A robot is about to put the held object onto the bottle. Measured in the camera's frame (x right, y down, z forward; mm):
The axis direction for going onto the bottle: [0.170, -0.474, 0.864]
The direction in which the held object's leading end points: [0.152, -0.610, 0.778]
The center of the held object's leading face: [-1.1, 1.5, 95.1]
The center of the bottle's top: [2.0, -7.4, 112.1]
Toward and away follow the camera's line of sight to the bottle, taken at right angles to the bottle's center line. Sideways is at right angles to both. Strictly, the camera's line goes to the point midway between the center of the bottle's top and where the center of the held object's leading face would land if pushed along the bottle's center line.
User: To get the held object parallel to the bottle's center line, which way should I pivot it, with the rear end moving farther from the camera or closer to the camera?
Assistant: closer

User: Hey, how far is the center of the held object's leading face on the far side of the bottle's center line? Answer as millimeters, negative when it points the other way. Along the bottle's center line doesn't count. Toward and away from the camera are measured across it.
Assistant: -0.4

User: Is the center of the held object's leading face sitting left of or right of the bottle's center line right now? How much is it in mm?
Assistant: right, 0.1 mm

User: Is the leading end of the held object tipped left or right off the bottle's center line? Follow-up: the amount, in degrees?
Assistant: left, 4°
